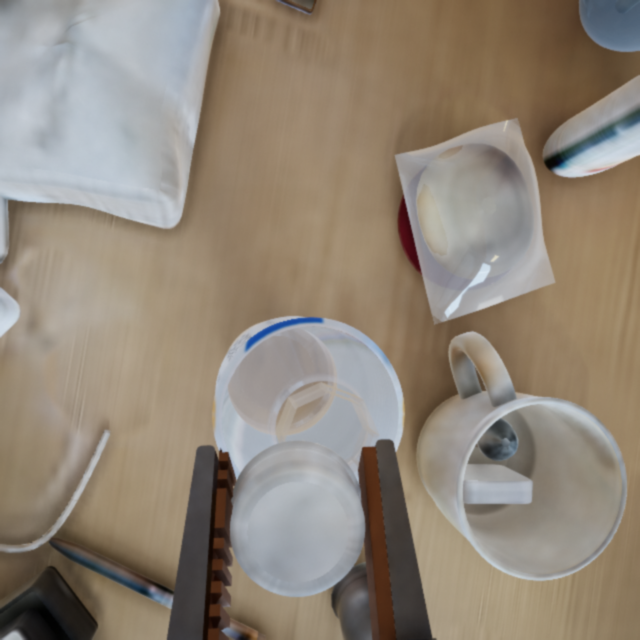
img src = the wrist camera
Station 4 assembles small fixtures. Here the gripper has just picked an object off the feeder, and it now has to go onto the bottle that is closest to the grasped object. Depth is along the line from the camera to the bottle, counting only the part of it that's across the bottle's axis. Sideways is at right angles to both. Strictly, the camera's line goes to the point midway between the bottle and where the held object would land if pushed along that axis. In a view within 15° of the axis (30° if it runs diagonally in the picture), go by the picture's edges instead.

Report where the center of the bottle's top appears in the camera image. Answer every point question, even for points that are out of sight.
(329, 438)

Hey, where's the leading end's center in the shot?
(296, 505)

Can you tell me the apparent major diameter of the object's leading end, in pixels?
132 px

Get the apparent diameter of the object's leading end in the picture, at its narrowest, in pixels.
128 px

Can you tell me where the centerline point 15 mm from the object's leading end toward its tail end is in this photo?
(298, 528)

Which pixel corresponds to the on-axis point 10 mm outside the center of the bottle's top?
(336, 447)

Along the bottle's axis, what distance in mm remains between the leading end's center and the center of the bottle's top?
Hard to tell when looking along the axis: roughly 0 to 7 mm. A side view would settle it.

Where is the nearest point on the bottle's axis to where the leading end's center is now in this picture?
(332, 441)

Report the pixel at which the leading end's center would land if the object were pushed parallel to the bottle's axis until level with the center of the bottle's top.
(295, 499)

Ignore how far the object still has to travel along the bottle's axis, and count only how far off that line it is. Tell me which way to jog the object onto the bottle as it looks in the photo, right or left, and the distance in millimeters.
Right, 14.0 millimeters

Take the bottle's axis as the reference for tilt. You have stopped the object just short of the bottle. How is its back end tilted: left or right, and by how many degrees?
Left, 5°

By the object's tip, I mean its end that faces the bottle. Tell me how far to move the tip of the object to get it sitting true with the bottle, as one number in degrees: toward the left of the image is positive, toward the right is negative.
5°

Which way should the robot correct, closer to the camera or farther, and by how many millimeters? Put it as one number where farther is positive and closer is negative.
-9.0 mm

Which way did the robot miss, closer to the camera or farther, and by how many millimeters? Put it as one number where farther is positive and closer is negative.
+9.0 mm
